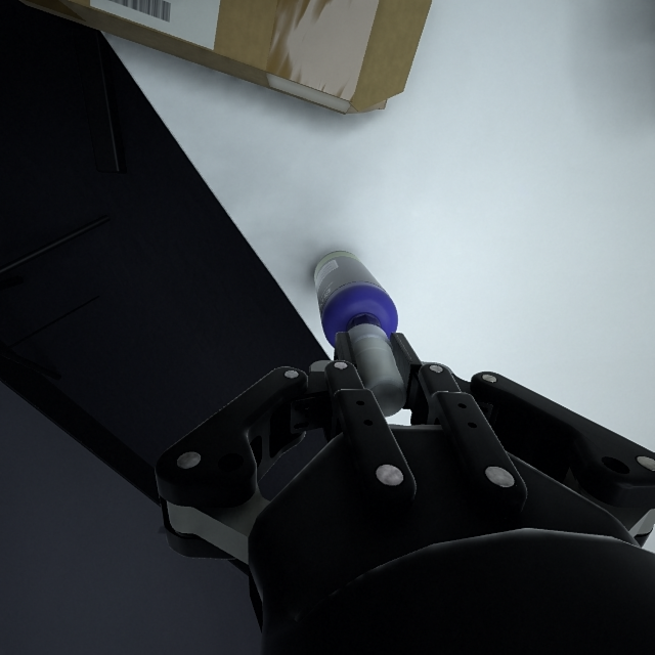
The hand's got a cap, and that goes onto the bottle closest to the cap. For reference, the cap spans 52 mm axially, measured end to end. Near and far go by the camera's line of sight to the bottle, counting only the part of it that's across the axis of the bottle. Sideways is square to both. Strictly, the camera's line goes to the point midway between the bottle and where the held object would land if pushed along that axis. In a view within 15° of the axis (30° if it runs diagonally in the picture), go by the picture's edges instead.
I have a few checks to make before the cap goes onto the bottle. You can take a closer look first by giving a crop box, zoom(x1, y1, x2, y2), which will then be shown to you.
zoom(300, 300, 430, 430)
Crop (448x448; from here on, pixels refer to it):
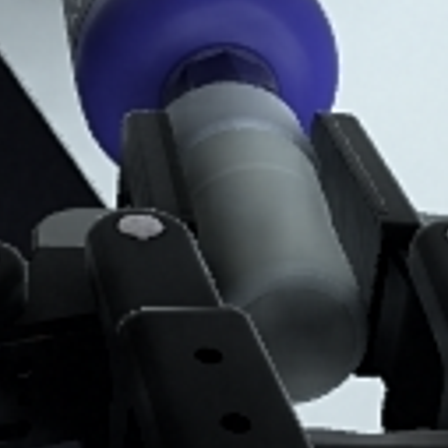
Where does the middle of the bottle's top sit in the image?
[231, 127]
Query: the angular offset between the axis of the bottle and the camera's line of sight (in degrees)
26 degrees
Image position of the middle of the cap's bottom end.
[224, 156]
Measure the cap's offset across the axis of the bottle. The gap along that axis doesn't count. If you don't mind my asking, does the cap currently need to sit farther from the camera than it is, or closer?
farther
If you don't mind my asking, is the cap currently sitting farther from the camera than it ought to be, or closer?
closer
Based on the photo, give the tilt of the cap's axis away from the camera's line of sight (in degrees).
26 degrees
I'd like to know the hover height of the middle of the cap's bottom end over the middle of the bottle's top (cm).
1.66 cm
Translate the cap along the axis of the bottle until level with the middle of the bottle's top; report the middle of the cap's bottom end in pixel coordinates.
[206, 114]
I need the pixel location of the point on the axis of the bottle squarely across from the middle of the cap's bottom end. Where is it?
[250, 170]
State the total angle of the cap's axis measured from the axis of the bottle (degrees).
2 degrees
